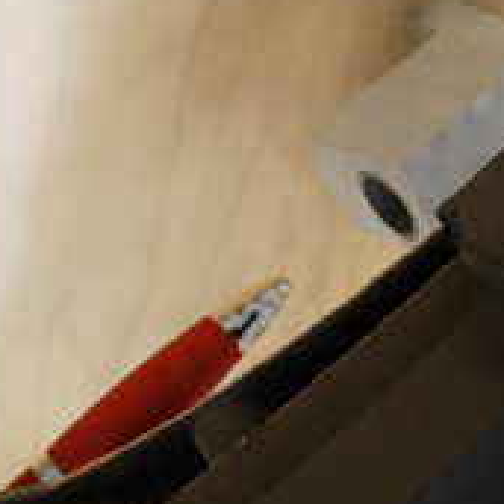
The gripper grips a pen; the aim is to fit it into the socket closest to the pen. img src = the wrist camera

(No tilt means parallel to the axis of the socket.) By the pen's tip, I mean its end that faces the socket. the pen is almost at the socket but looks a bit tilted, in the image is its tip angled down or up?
its tip is angled up.
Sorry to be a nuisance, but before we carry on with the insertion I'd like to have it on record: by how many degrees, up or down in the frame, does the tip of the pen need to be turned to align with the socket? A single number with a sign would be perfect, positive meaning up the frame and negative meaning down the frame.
-3°
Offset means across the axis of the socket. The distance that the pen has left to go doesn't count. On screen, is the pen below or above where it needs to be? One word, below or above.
above
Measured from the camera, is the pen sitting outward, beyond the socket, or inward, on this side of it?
Outward
